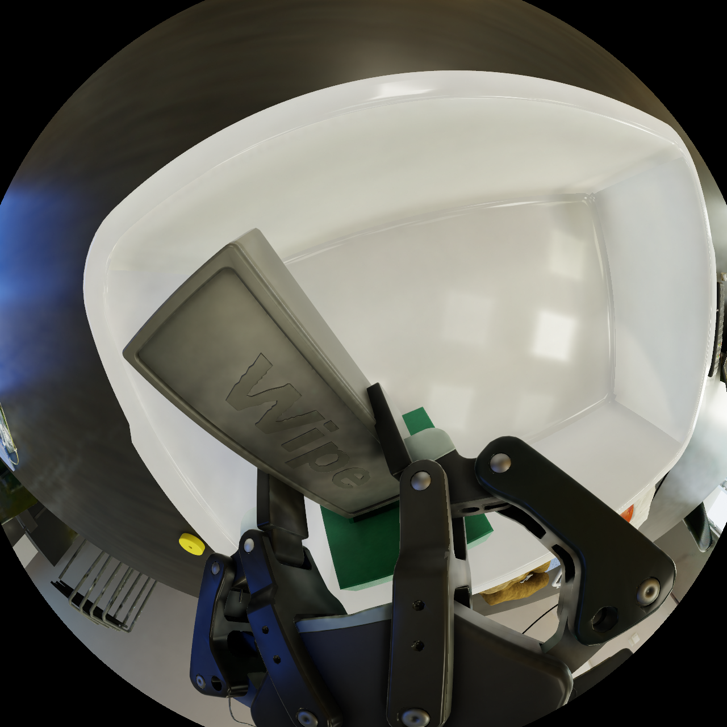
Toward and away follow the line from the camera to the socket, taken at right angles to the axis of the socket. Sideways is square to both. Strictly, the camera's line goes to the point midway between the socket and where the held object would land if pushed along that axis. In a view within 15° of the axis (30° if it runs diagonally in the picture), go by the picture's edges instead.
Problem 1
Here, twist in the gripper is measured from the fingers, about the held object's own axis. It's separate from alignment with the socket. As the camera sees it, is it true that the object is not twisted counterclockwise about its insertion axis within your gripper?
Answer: Yes

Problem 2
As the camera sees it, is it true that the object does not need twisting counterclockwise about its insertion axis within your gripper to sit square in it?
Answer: No

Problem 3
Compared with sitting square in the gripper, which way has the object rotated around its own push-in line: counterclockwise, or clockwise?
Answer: It has rotated clockwise, by 2 degrees.

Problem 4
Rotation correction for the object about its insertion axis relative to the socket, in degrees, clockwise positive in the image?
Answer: -4

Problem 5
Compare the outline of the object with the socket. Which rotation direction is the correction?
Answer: Counterclockwise

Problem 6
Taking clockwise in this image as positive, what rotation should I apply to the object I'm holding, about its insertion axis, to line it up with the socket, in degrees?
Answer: -4°

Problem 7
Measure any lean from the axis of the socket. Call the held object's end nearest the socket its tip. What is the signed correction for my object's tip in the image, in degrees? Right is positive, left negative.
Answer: -13°

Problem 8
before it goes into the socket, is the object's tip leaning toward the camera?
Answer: yes

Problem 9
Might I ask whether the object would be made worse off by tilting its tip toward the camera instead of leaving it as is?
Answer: Yes

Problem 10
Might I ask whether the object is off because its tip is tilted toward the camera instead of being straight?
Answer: Yes
